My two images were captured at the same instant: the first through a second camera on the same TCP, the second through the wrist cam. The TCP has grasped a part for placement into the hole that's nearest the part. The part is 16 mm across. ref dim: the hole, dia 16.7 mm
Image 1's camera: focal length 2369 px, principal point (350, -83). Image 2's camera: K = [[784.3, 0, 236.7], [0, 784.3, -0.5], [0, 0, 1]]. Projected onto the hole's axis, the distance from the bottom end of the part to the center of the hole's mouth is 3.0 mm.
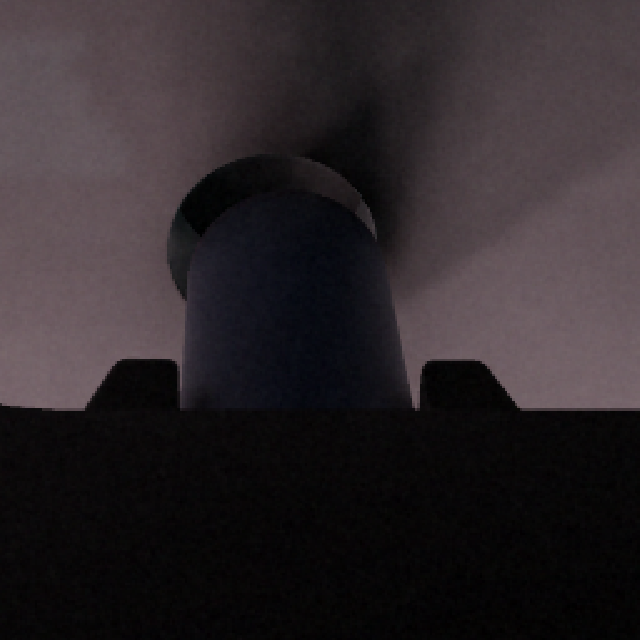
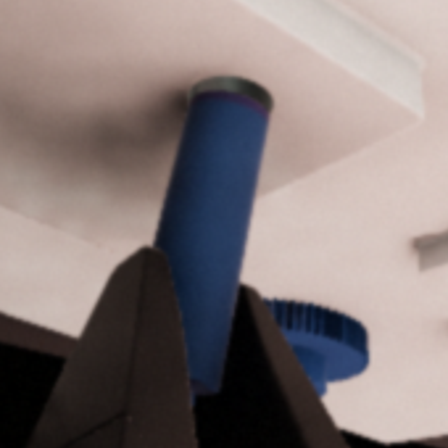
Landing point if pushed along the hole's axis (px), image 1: (286, 266)
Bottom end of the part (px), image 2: (229, 108)
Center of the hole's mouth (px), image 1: (273, 249)
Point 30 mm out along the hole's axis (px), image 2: (213, 246)
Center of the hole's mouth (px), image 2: (230, 101)
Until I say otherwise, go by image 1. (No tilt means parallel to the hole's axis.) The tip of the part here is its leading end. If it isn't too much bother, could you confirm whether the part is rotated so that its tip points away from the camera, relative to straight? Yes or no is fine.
Yes
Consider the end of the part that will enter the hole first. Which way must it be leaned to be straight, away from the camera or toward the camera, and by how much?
Toward the camera, 9.7°
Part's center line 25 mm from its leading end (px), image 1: (295, 400)
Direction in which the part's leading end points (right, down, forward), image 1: [-0.05, -0.18, 0.98]
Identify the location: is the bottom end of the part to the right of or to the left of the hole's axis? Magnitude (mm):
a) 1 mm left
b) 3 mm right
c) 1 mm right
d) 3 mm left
c
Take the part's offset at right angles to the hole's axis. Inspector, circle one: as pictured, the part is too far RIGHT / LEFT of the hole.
Right
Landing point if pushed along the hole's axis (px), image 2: (231, 96)
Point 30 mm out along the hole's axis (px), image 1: (282, 452)
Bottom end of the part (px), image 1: (287, 283)
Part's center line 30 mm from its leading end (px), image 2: (195, 263)
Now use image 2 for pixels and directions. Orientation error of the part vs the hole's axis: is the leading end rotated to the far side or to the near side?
Near side
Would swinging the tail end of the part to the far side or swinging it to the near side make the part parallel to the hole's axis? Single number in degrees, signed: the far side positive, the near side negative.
-8.2
